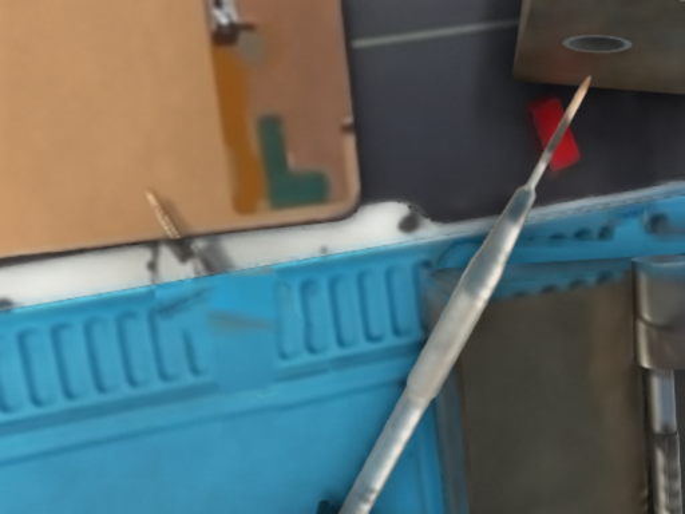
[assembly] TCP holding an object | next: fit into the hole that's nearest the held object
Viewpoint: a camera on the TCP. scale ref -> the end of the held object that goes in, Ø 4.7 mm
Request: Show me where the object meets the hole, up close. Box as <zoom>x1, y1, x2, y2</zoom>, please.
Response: <zoom>435, 0, 685, 250</zoom>
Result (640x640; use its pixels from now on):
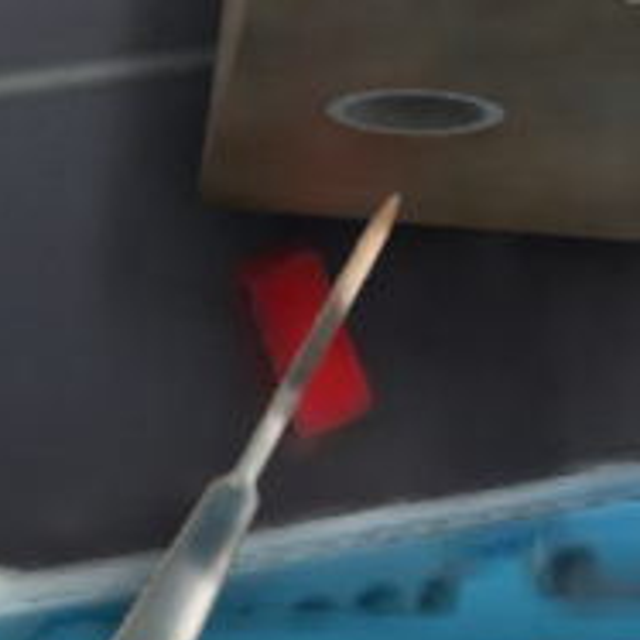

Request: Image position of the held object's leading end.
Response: (397, 194)

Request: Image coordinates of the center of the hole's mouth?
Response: (413, 113)

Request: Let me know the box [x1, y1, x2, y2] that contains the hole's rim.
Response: [343, 94, 486, 130]

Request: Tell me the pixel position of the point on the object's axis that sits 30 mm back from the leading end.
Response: (204, 552)

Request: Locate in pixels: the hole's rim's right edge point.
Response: (487, 115)

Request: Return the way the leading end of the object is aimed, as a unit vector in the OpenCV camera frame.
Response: [0.43, -0.88, -0.18]

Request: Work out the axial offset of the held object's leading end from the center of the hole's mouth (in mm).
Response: 4.0 mm

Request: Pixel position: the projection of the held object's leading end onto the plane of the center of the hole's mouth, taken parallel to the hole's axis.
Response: (405, 140)

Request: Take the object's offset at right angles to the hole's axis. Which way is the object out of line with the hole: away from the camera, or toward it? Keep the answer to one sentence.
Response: It is out of line away from the camera.

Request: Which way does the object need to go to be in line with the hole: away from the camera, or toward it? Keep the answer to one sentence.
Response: It needs to go toward the camera.

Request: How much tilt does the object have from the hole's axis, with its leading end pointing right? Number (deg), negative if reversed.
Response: 20

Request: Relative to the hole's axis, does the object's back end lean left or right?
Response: Left
